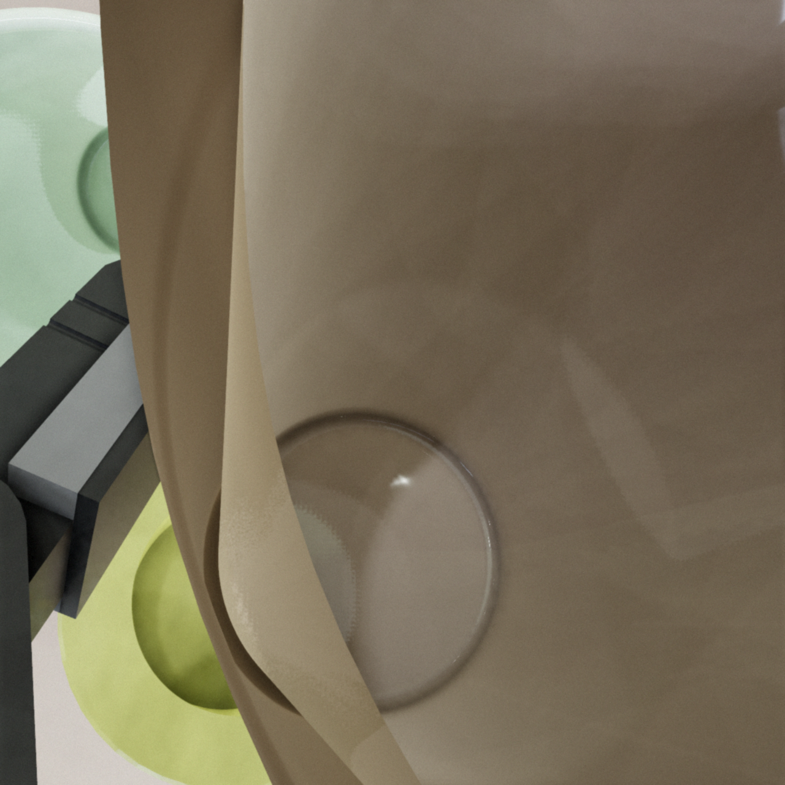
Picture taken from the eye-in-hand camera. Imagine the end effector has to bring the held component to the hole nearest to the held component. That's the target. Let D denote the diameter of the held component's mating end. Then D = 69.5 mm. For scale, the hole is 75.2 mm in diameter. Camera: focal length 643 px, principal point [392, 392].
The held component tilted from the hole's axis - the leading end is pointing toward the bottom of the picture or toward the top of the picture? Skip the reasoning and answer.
Up
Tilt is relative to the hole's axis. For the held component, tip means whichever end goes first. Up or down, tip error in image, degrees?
Up 2°
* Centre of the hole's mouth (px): [252, 590]
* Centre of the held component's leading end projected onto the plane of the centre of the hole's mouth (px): [267, 595]
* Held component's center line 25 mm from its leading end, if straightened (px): [412, 532]
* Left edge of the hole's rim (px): [133, 585]
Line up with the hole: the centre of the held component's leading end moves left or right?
Left
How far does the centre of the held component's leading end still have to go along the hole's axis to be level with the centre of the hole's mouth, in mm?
Unclear from nearly end-on: probably 79 to 103 mm. A look from the side would help.
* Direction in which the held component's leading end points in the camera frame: [-0.32, 0.34, 0.88]
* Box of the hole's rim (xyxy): [131, 480, 358, 715]
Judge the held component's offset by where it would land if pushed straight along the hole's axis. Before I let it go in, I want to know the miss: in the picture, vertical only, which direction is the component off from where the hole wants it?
Down
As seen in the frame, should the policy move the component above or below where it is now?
Above
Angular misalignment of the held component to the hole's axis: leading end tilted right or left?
Right
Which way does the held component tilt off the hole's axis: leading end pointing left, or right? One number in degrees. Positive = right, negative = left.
4
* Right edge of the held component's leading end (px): [502, 560]
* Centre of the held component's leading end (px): [364, 553]
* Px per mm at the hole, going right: 3.0
